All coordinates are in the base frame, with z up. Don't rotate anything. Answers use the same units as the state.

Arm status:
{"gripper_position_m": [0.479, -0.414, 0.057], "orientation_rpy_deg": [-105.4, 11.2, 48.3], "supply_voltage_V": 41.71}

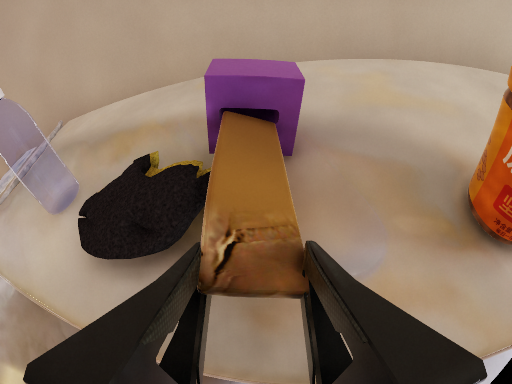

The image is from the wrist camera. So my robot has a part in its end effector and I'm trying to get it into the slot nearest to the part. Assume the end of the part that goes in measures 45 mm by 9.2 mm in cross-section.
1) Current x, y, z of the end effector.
[0.479, -0.414, 0.057]
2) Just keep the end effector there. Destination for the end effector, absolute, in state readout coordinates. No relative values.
[0.479, -0.414, 0.057]
